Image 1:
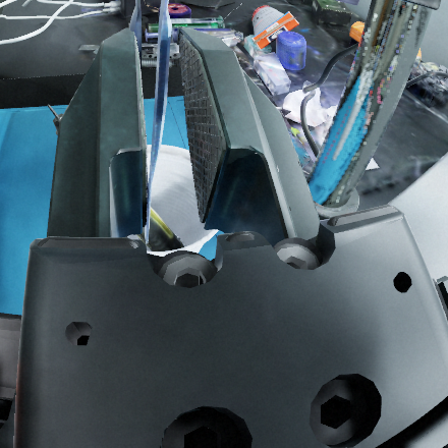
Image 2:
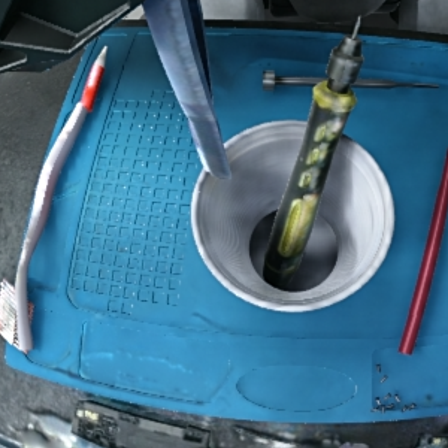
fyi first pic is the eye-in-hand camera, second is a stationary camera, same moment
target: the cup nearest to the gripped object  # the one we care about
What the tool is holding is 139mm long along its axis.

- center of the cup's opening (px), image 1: (156, 192)
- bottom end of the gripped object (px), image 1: (146, 236)
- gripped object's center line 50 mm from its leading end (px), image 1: (149, 154)
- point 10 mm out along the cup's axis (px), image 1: (157, 179)
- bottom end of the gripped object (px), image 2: (220, 176)
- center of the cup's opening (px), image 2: (292, 207)
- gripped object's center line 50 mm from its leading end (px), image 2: (193, 96)
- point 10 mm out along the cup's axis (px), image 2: (293, 197)
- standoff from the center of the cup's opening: 2 mm
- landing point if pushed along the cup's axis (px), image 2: (221, 178)
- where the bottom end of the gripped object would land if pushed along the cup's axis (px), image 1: (146, 238)
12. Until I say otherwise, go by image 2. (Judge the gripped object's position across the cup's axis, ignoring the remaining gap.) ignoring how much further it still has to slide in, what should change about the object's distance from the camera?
make it closer
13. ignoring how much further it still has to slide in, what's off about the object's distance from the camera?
it's too far
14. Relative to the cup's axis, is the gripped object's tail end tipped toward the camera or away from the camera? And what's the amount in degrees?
toward, 0.7°
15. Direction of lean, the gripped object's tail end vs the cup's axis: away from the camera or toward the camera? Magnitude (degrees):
toward, 0.7°
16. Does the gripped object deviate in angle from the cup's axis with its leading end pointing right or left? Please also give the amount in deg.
left, 0.8°
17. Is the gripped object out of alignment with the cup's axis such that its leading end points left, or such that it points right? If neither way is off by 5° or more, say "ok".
ok
